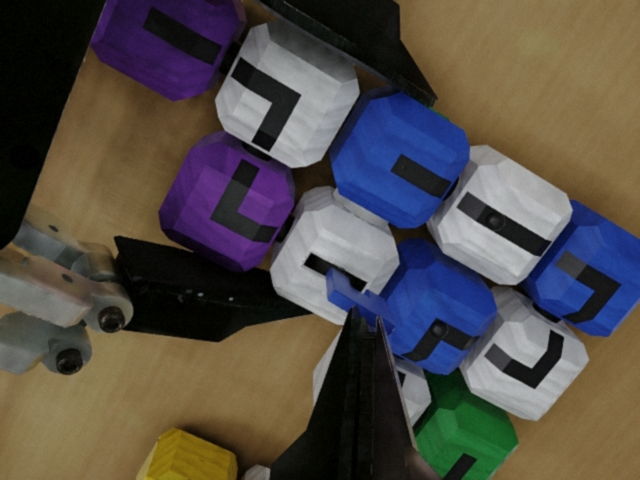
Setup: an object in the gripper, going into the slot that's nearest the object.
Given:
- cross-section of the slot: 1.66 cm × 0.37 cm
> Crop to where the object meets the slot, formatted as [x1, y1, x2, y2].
[270, 210, 450, 390]
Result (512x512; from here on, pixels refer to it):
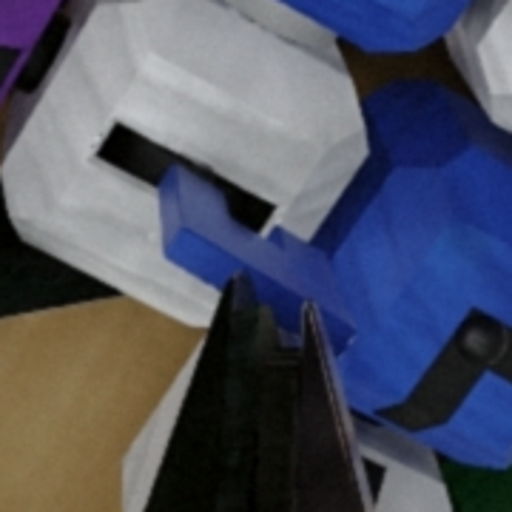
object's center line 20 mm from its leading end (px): (258, 285)
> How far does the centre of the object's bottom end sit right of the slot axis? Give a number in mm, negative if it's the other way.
+4.2
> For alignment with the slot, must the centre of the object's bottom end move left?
yes
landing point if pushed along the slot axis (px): (238, 207)
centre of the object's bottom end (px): (239, 212)
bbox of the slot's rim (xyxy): [94, 122, 277, 242]
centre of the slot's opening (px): (186, 183)
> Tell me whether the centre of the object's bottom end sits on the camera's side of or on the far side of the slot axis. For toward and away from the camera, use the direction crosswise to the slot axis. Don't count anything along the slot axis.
far side
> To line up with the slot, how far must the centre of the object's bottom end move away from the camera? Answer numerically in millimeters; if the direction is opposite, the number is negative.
-3.2
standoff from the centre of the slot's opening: 1.1 mm
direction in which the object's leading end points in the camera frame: [-0.01, -0.20, 0.98]
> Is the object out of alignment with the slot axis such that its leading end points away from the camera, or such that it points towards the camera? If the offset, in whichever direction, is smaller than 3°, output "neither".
away
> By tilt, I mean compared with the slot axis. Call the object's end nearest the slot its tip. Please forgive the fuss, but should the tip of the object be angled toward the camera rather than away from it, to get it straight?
Yes
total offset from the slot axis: 5.3 mm
